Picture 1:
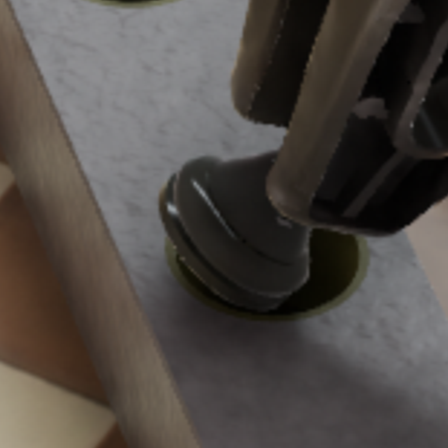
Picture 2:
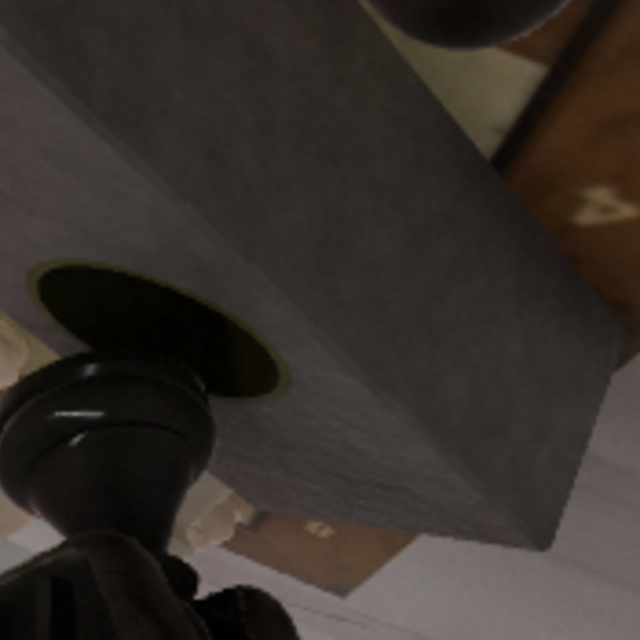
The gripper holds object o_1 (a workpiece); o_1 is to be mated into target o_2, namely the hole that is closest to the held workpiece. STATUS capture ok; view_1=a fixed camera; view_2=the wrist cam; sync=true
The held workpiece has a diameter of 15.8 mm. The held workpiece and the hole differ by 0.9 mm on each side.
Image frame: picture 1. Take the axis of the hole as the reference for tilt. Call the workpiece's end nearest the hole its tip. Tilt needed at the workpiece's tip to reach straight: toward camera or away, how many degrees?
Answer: Away, 8°
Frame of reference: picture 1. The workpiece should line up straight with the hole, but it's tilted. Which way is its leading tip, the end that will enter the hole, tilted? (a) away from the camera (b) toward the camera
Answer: b
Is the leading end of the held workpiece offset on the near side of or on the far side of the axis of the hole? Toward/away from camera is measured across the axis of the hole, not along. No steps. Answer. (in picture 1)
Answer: near side
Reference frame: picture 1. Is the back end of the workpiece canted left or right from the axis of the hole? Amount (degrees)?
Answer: right, 37°
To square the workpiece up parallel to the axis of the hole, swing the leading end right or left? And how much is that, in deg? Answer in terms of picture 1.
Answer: right, 37°
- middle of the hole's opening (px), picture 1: (267, 251)
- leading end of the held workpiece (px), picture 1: (219, 246)
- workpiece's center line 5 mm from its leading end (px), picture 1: (254, 214)
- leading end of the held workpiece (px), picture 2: (97, 415)
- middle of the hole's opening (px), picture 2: (156, 335)
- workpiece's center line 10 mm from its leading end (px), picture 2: (122, 533)
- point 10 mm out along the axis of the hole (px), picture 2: (99, 466)
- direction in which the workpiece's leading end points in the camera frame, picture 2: [-0.14, -0.82, 0.56]
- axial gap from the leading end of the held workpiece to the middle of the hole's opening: 4.9 mm
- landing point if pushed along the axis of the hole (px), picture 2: (123, 355)
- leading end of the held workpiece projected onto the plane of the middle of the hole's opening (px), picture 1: (216, 284)
